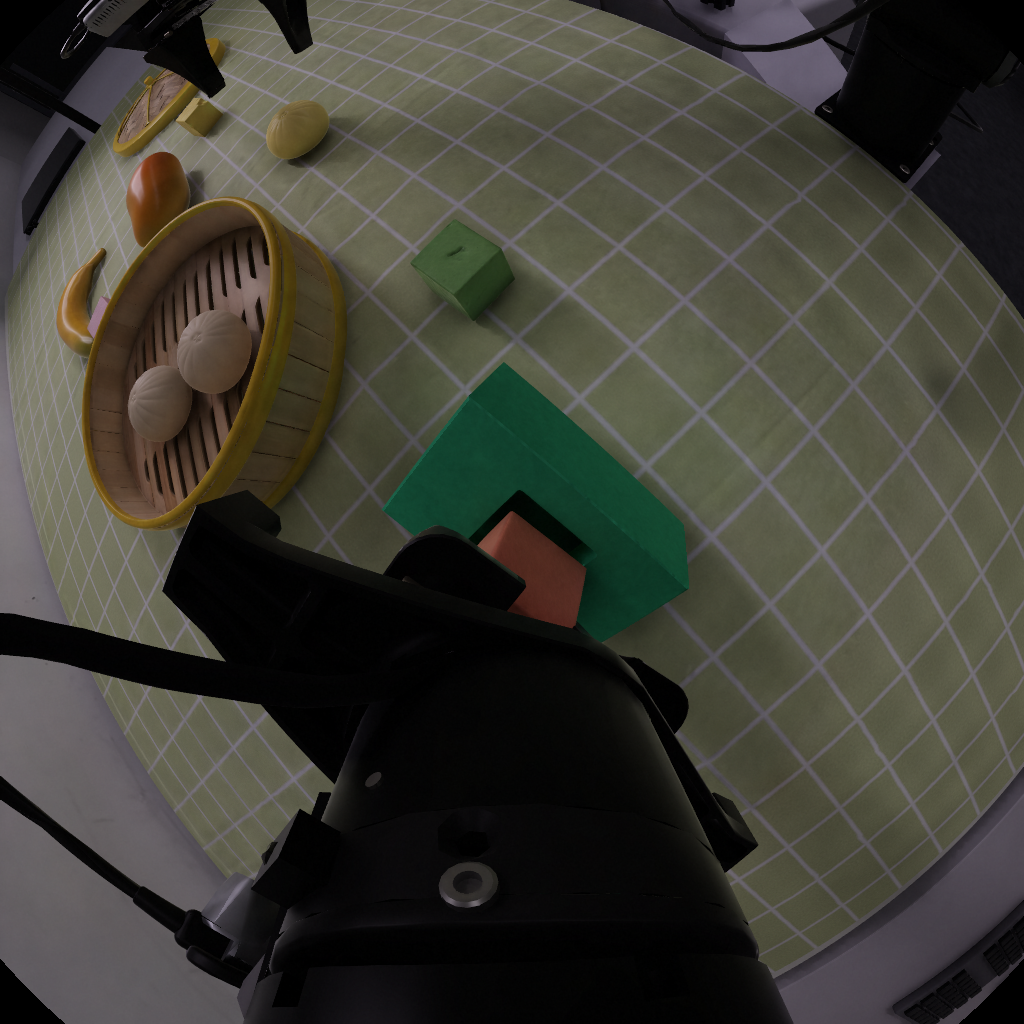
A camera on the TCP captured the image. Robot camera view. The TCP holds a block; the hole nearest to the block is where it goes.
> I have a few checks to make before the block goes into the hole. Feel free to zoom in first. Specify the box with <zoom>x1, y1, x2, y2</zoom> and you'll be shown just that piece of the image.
<zoom>420, 460, 650, 690</zoom>
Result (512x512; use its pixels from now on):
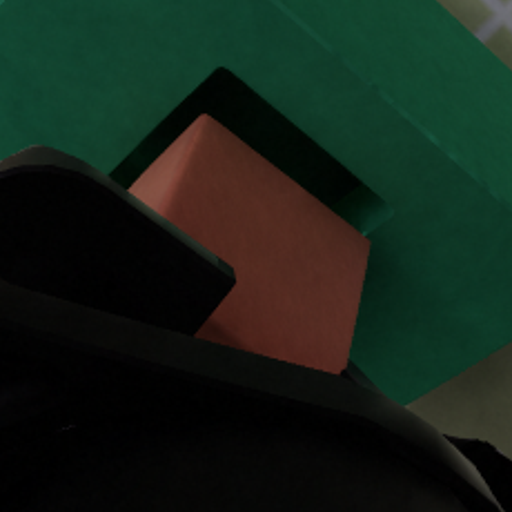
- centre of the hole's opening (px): (236, 204)
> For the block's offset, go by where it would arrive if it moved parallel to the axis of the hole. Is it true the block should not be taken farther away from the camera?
Yes
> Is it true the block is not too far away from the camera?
No
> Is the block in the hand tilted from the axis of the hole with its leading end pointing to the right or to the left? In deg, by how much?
right, 0.1°
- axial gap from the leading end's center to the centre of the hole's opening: 1 mm
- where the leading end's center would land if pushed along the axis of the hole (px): (225, 234)
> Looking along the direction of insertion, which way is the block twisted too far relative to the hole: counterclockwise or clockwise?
counterclockwise
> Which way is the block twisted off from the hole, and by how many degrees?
Counterclockwise, 1.8°
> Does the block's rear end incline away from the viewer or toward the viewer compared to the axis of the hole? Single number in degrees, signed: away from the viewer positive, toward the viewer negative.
0.0
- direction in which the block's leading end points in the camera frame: [0.25, -0.53, 0.81]
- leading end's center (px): (224, 238)
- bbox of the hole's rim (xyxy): [86, 62, 397, 321]
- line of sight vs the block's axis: 41.6°
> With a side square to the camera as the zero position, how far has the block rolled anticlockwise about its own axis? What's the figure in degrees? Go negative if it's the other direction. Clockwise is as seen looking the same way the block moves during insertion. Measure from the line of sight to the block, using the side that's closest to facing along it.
-21.7
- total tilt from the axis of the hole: 0.1°
